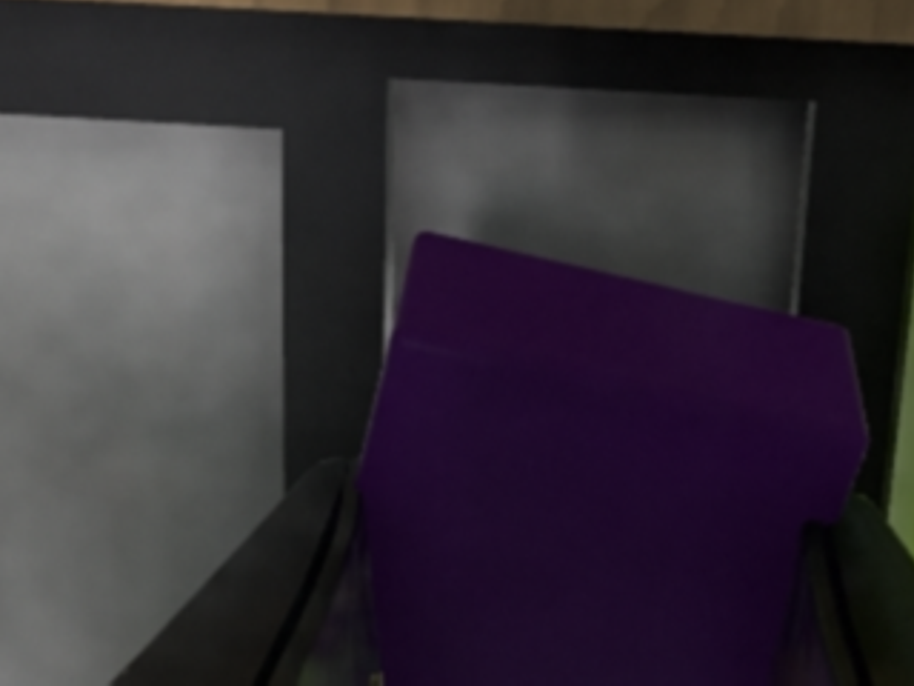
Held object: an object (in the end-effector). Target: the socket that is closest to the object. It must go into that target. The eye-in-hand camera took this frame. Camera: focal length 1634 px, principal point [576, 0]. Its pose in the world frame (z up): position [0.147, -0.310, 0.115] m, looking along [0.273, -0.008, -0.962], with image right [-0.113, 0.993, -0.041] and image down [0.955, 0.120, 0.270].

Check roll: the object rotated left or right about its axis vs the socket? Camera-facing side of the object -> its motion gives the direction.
Right
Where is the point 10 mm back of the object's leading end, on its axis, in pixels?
[576, 559]
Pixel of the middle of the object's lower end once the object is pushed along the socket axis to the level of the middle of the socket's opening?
[589, 344]
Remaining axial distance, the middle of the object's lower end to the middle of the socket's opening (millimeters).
13.9 mm
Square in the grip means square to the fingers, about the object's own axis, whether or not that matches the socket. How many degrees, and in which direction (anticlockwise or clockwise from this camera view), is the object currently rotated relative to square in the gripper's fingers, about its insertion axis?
12°, clockwise
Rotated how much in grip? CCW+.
-12°
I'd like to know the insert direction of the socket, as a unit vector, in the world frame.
[0.00, 0.00, -1.00]
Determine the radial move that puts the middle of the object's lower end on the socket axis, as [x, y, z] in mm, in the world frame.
[-4.6, -0.4, 0.0]
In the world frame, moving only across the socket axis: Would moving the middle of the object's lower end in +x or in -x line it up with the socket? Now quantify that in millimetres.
-x, 4.6 mm
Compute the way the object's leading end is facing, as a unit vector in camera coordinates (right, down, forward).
[0.04, -0.41, 0.91]
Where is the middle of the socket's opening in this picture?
[591, 286]
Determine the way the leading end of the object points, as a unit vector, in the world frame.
[-0.14, -0.02, -0.99]
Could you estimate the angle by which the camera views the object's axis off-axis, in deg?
39°
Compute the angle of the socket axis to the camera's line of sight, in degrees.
26°
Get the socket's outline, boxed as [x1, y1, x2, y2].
[381, 76, 817, 482]
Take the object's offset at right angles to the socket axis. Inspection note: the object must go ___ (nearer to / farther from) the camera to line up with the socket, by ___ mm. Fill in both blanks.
Nearer to, 4.6 mm
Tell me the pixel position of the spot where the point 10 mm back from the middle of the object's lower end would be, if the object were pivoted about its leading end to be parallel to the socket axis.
[575, 538]
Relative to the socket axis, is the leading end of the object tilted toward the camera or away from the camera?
Toward
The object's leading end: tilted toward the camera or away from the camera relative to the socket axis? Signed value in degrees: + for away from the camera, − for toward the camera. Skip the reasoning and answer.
-8
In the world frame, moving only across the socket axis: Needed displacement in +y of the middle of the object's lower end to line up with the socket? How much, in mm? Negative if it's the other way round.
-0.4
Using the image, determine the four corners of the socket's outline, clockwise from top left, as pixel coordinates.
[385, 76], [817, 100], [784, 482], [381, 458]
